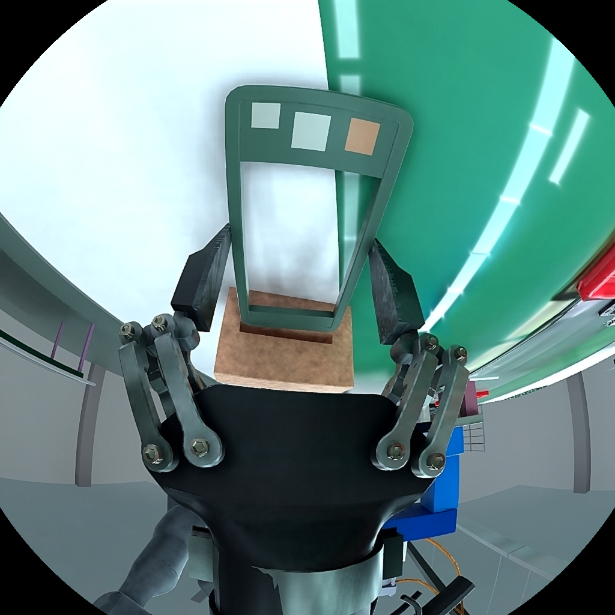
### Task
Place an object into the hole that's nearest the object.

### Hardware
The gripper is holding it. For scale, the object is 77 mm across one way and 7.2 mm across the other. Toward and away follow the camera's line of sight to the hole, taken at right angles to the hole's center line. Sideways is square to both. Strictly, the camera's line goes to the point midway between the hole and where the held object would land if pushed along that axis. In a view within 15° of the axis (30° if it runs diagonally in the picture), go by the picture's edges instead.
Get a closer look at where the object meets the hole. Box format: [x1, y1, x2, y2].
[210, 0, 590, 380]
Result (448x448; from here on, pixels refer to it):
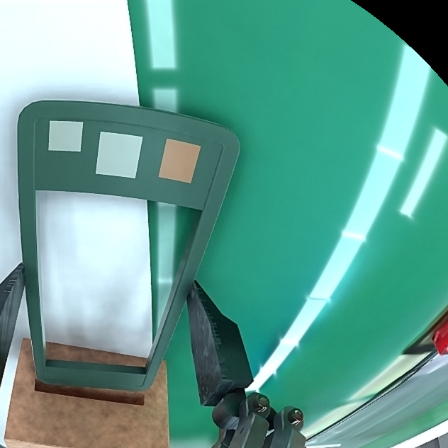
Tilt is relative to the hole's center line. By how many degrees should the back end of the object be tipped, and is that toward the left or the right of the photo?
10.6°, toward the right.
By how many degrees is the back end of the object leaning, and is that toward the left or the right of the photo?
10.6°, toward the left.
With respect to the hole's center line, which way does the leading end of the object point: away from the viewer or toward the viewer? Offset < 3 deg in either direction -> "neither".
toward
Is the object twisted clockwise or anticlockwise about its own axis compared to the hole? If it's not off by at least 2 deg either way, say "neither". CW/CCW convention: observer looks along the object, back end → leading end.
neither
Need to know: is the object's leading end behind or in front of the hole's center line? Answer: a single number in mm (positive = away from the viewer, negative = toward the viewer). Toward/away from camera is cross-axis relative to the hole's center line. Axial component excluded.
+3.7
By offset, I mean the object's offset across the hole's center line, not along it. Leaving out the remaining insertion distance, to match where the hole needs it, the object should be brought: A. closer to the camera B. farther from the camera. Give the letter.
A
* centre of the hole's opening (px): (90, 392)
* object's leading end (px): (93, 384)
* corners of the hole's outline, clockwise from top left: (35, 378), (144, 393), (144, 405), (33, 390)
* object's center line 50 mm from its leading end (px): (100, 335)
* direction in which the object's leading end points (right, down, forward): [-0.13, 0.60, 0.79]
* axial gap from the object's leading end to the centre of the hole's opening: 6.7 mm
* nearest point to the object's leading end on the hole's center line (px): (92, 389)
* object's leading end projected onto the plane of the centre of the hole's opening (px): (91, 387)
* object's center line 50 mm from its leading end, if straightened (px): (112, 347)
